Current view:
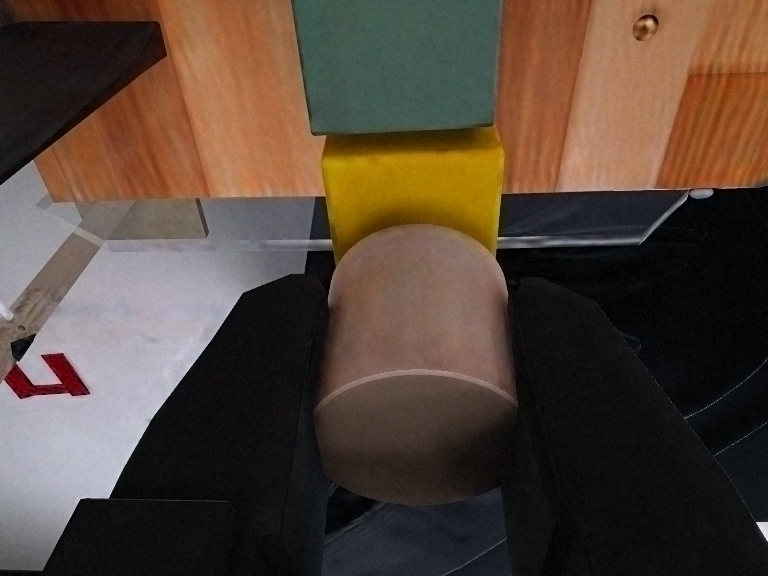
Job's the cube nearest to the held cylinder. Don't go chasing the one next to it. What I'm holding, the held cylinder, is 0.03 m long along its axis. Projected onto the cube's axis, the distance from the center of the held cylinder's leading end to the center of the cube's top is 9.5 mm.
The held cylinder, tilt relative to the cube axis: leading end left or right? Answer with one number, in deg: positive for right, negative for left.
1
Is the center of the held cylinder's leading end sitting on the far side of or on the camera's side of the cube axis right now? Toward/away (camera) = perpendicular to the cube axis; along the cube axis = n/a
Far side
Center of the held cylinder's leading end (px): (417, 294)
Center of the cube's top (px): (413, 230)
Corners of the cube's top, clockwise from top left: (317, 158), (507, 150), (494, 290), (337, 295)
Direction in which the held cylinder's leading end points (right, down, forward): [0.04, -0.64, 0.77]
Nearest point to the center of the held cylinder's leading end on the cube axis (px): (415, 263)
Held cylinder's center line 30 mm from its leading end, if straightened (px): (423, 448)
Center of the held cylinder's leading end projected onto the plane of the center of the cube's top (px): (416, 260)
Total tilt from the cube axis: 1 degree
